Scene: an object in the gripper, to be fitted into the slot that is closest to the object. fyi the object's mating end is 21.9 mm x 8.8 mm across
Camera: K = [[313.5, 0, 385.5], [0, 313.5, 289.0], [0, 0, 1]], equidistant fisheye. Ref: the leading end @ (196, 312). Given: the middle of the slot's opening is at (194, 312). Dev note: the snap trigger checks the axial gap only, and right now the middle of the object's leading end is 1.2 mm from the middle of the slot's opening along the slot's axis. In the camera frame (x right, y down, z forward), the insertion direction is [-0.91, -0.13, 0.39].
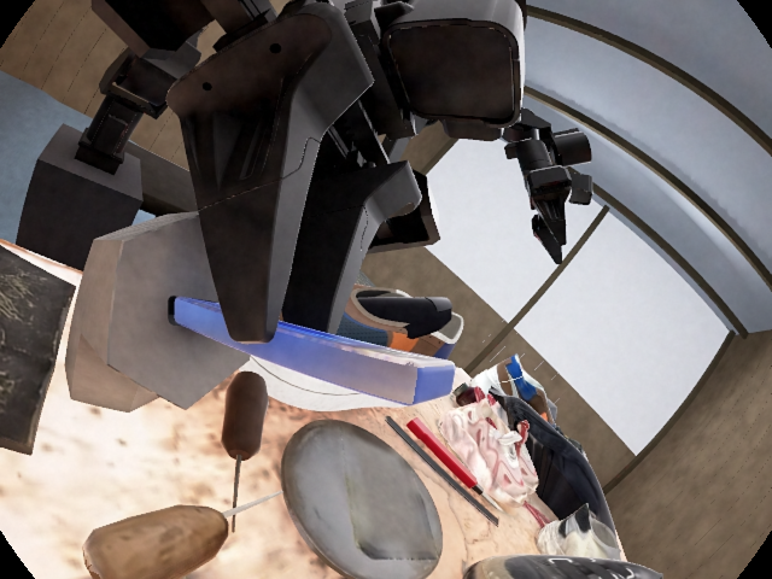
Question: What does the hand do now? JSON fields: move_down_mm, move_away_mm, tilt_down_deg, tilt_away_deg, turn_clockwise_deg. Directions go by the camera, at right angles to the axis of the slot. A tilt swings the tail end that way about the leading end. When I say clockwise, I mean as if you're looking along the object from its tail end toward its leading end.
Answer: {"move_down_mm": 0.5, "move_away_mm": -0.1, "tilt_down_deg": 0, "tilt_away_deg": -2, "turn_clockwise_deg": -2}
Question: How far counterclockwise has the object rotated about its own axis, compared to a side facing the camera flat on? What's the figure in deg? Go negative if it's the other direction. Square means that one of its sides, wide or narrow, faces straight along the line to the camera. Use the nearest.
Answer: 9
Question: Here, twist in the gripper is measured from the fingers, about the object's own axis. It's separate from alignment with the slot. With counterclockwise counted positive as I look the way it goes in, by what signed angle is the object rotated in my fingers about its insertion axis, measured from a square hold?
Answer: 9°
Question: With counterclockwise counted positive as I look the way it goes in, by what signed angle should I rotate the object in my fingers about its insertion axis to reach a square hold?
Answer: -9°
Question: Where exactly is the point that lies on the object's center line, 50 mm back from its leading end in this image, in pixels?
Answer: (314, 351)
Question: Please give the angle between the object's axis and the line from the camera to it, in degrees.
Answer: 36°
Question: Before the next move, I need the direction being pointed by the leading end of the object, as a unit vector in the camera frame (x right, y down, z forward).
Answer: [-0.92, -0.14, 0.37]
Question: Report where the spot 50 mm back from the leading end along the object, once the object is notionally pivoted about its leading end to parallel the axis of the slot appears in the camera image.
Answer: (312, 348)
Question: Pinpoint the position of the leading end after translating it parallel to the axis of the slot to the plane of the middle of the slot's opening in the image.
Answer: (195, 311)
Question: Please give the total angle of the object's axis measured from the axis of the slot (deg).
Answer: 2°
